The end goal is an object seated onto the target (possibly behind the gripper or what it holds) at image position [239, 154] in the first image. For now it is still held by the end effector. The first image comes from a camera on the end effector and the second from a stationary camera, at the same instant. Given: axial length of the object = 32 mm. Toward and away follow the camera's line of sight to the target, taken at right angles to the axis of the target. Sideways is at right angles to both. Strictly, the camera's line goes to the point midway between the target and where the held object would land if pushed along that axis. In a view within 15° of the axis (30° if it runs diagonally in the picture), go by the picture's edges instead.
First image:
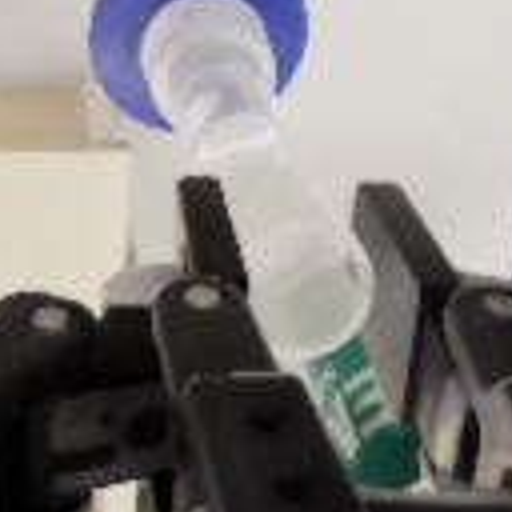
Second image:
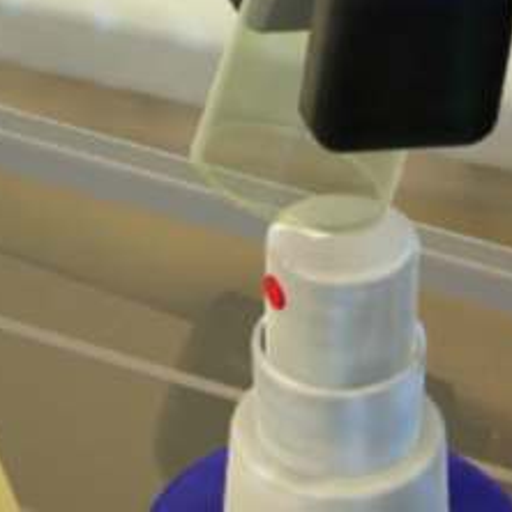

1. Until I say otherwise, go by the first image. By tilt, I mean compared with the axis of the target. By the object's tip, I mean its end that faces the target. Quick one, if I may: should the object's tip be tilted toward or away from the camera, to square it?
Toward

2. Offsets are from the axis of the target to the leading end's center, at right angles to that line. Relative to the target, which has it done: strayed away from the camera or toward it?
away

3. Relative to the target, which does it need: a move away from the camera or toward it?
toward
